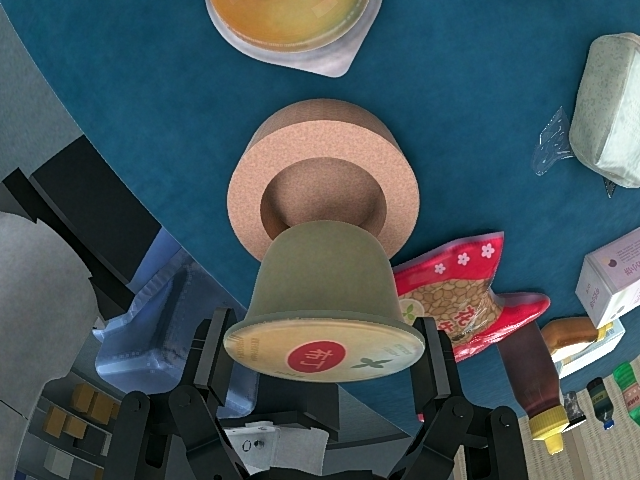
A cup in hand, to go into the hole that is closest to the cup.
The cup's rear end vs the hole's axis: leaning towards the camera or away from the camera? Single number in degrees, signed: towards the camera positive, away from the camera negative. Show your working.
Leading end at (326, 257)
50 mm back along its center line: (323, 360)
If it were straight, that would be at (327, 351)
The difference has a component of 11.0 px away from the camera
At about 1.25 px/mm, that's 11.0 / 1.25 = 8.8 mm
Its rear end leans asin(8.8 / 50) = 10° that way, so its leading end points towards the camera
Final answer: -10
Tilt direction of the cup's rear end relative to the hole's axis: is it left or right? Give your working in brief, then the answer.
Leading end at (326, 257)
50 mm back along its center line: (323, 360)
If it were straight, that would be at (327, 351)
The difference has a component of 4.1 px left
At about 2.68 px/mm, that's 4.1 / 2.68 = 1.5 mm
Its rear end leans asin(1.5 / 50) = 2° that way, so its leading end points right
Final answer: Left
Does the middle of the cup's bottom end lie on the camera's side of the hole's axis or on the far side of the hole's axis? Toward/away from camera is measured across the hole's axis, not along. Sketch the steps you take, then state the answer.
Leading end at (326, 257), hole at (323, 215)
Gap along the axis ≈ 19.1 mm
Pushed straight in, it lands at (325, 232)
Its miss has a component of 16.7 px away from the camera
Scale that way ≈ 1.58 px/mm
Offset = 16.7 / 1.58 = 10.6 mm
Final answer: Far side
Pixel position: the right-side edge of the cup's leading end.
(382, 257)
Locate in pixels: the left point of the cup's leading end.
(270, 256)
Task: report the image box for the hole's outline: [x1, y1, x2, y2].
[260, 157, 386, 261]
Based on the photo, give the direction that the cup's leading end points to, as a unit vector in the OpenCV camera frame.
[0.03, -0.77, 0.64]
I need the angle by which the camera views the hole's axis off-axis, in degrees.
35°
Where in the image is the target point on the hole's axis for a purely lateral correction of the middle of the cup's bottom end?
(323, 240)
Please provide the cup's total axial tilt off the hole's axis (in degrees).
10°
